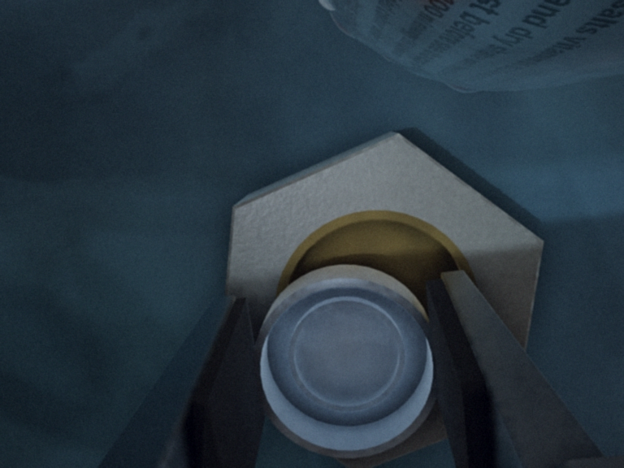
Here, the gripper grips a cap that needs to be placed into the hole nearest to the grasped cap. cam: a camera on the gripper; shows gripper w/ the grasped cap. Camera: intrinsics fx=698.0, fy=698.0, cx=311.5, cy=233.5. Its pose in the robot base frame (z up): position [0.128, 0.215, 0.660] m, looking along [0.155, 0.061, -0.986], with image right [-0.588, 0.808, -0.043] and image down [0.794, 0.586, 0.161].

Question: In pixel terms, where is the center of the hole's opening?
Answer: (376, 311)
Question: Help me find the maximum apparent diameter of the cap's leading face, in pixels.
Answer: 173
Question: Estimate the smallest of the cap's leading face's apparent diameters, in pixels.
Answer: 164
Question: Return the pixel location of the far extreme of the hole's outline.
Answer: (384, 399)
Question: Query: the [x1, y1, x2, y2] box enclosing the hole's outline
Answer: [283, 219, 470, 399]
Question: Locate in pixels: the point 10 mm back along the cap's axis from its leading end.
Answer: (346, 366)
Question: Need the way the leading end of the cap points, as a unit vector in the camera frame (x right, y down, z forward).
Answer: [0.06, -0.17, 0.98]
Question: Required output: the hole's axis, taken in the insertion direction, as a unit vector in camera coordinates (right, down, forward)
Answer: [0.04, -0.16, 0.99]
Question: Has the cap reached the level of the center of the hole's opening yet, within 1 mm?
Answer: Yes
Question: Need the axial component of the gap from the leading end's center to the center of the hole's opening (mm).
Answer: 0.7
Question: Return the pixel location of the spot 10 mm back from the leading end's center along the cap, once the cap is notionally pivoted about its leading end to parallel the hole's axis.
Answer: (347, 365)
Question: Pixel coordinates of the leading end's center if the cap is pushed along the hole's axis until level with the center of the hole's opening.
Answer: (346, 346)
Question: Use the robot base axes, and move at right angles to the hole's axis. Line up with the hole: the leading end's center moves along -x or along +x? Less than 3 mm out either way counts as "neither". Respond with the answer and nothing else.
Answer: -x
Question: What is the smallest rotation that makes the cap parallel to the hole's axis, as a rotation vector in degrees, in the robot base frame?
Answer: [0, -1, 0]
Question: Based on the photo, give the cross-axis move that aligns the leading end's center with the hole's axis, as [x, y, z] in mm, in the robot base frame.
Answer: [-9.3, 0.4, 0.0]
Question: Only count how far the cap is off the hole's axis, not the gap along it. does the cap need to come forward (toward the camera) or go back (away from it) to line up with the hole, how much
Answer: forward, 6.7 mm
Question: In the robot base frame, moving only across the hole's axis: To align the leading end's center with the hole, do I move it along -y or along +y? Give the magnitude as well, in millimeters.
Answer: 0.4 mm +y
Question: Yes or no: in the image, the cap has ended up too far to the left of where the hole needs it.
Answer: Yes
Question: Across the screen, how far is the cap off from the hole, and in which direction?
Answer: 6.5 mm to the left
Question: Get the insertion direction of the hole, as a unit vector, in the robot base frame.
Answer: [0.00, 0.00, -1.00]
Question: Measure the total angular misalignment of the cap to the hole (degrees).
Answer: 1
